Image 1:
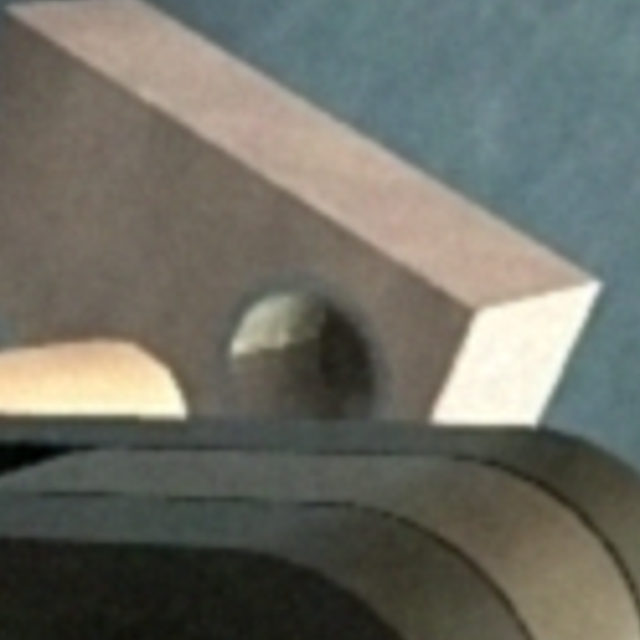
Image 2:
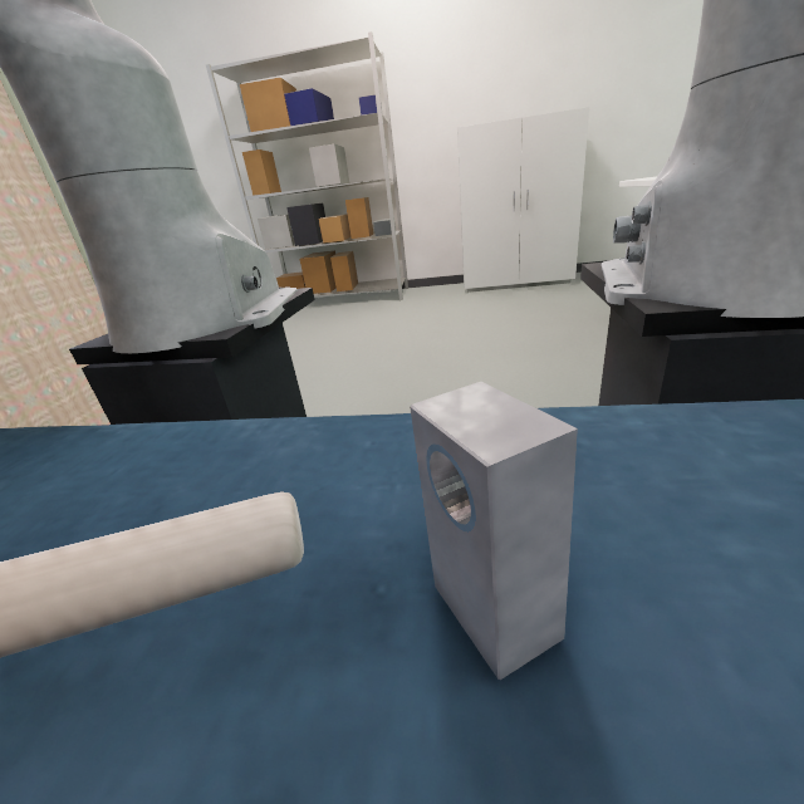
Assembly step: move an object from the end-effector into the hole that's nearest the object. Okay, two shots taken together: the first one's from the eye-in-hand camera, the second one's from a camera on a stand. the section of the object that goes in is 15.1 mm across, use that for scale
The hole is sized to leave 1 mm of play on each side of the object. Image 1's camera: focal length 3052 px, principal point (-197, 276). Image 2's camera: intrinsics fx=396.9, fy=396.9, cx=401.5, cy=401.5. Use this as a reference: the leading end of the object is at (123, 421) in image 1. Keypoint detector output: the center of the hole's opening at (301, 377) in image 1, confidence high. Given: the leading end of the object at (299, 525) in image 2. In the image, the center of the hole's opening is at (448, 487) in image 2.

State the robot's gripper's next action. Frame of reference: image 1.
Tilt the object's back end 4° down in the image and 8° away from the camera, pivoting on its leading end. Shift the object 4 mm away from the camera. Then push it straight in.
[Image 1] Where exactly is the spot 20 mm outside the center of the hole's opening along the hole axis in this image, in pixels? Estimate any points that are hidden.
(172, 409)
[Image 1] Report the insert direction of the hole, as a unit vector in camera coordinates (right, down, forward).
[0.70, -0.12, 0.70]
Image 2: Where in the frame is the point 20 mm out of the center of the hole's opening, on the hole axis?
(365, 522)
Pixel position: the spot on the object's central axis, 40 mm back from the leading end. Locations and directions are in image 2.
(64, 586)
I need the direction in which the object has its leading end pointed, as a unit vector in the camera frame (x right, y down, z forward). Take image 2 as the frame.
[0.95, -0.19, 0.24]
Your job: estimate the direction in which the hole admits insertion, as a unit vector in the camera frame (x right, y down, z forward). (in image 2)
[0.90, -0.29, 0.33]
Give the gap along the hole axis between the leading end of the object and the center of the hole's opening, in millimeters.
32 mm
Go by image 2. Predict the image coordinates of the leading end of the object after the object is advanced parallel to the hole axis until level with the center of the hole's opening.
(440, 468)
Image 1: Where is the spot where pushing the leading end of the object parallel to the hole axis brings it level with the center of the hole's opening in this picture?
(338, 368)
